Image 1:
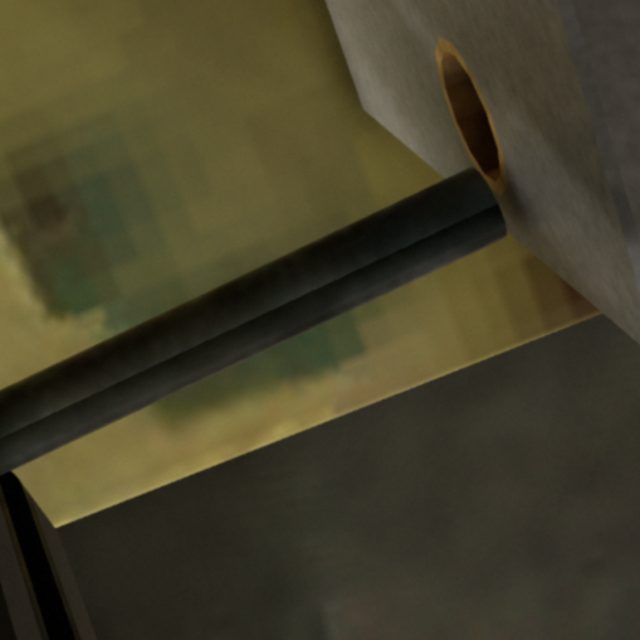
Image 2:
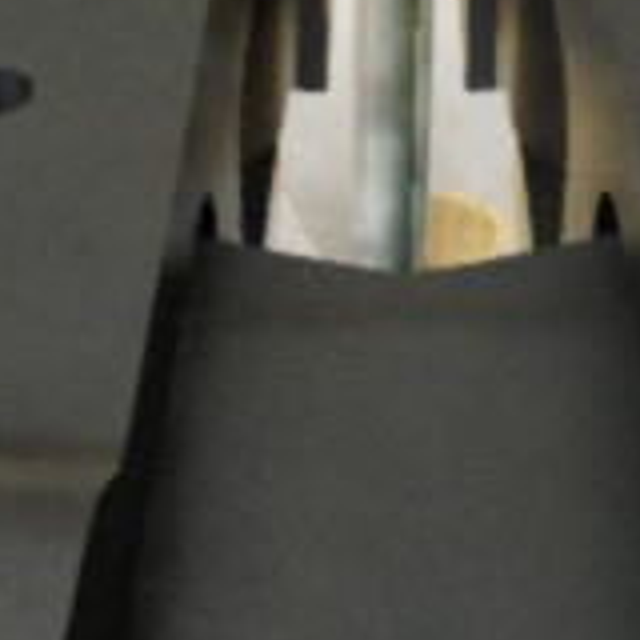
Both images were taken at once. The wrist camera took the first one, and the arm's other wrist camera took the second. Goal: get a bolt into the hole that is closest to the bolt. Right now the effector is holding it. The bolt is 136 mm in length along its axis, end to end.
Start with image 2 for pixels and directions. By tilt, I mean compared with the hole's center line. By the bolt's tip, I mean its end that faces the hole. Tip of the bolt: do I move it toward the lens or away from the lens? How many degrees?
Toward the lens, 3°
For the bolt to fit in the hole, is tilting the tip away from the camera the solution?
No
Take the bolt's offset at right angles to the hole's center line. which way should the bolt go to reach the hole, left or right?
right
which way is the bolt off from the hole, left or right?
left
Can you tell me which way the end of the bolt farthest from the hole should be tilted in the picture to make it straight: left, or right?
Right
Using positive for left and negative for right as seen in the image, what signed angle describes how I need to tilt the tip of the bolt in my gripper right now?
2°
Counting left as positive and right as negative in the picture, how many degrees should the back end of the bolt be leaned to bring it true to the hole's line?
-2°
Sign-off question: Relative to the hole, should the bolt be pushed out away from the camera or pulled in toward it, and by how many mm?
Out away from the camera, 6.1 mm
